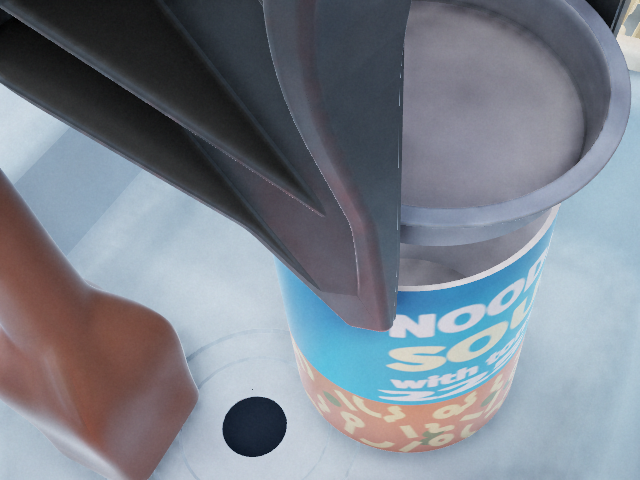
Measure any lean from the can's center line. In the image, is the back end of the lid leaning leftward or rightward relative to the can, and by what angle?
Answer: Rightward, 5°
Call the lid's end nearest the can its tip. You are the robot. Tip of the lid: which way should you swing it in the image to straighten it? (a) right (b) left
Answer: a
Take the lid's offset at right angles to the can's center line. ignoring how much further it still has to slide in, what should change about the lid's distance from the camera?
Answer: make it farther
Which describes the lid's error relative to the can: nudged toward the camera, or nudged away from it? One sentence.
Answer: It's nudged toward the camera.
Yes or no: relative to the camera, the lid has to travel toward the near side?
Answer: No
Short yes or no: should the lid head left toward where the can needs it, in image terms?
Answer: Yes
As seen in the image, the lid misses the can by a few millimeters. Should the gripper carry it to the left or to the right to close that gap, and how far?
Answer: To the left, 3.0 mm
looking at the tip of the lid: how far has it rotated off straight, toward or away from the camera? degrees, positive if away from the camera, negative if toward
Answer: +4°
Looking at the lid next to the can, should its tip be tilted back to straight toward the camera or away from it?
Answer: Its tip should be tilted back toward the camera.
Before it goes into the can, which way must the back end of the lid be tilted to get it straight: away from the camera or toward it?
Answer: The back end must be tilted 4° away from the camera.
